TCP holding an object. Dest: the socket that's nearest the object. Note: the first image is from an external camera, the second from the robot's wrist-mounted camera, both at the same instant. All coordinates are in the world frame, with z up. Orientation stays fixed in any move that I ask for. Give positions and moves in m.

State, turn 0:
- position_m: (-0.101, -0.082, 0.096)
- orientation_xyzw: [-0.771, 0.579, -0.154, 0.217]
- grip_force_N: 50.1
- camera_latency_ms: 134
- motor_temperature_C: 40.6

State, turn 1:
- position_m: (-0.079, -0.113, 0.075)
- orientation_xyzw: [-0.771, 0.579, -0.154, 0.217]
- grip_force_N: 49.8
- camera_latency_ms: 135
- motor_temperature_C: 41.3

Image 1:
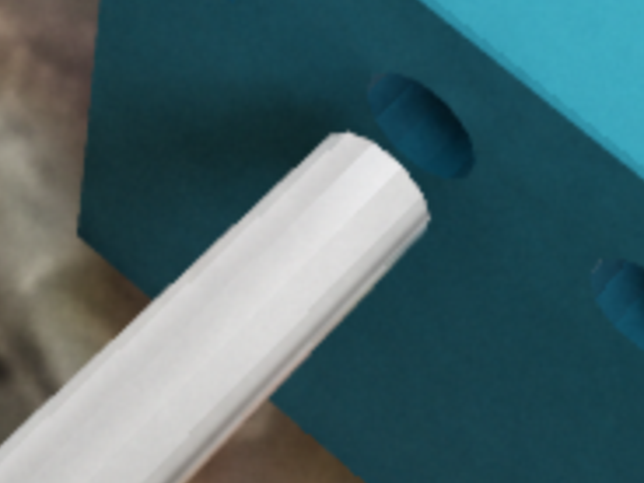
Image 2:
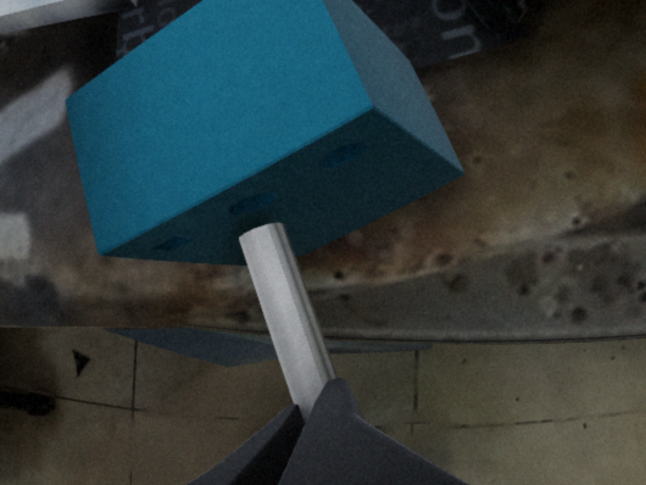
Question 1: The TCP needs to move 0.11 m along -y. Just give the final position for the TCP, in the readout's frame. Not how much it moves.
(-0.079, -0.223, 0.075)
